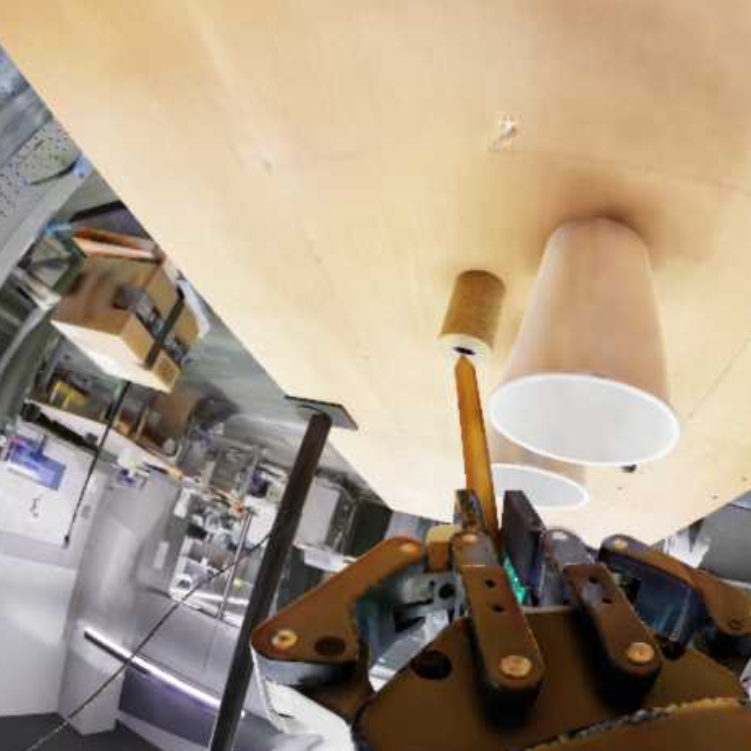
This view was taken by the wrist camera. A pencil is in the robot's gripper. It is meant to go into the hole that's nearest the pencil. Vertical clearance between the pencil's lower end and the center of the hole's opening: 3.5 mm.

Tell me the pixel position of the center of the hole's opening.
[464, 350]
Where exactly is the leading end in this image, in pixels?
[462, 352]
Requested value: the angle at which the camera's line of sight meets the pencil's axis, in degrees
33 degrees
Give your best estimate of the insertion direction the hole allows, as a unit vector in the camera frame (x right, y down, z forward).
[0.27, -0.92, 0.28]
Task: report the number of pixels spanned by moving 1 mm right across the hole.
1.6
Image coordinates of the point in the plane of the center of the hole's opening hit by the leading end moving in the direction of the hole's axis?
[463, 348]
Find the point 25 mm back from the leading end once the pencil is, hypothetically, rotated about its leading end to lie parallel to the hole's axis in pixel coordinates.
[453, 388]
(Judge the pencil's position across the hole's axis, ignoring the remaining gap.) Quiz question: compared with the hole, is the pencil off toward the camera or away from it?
Toward it
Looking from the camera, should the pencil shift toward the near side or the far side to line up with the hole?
Far side
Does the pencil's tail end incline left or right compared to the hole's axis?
right
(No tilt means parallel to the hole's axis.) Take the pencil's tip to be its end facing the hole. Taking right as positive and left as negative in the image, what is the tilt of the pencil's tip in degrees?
-12°
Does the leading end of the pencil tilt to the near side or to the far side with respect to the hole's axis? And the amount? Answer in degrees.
far side, 27 degrees
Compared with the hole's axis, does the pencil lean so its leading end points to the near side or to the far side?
far side
